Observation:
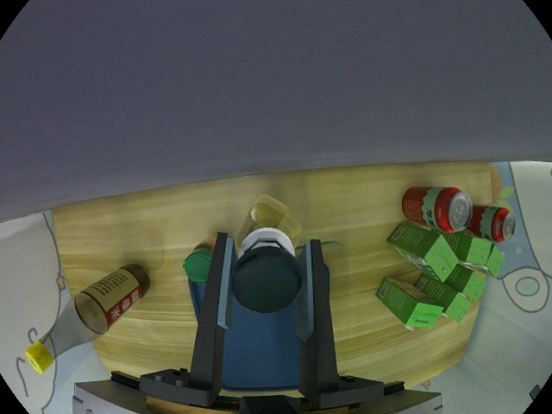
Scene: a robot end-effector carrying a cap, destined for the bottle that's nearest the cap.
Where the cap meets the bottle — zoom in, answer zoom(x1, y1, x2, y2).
zoom(220, 210, 350, 340)
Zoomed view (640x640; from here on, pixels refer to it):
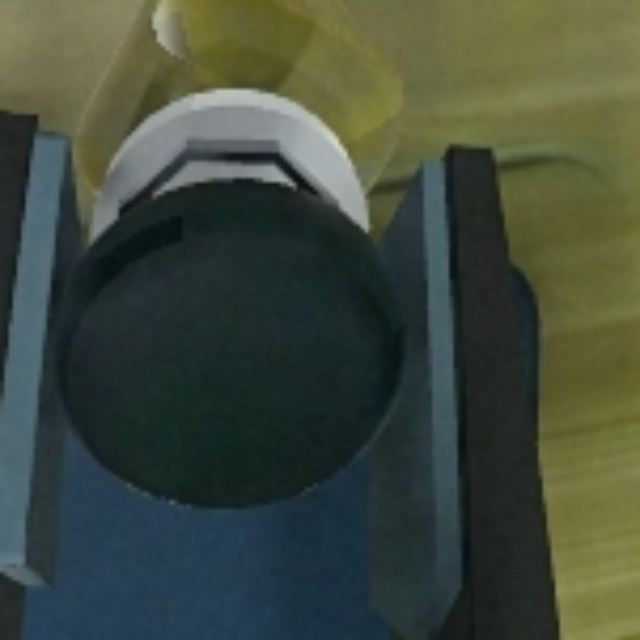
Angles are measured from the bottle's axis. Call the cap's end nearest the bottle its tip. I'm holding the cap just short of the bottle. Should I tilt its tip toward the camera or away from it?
Away from the camera.
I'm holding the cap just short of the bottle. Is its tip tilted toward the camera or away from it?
Toward the camera.
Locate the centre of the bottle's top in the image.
(229, 258)
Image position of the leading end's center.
(229, 333)
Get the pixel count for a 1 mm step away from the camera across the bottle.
8.3
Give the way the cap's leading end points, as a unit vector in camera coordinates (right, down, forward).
[-0.06, -0.17, 0.98]
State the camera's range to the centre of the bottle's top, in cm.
12.3 cm
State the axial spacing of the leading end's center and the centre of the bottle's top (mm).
20.5 mm
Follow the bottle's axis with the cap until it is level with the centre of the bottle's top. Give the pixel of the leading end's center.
(230, 259)
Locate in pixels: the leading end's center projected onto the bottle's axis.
(228, 333)
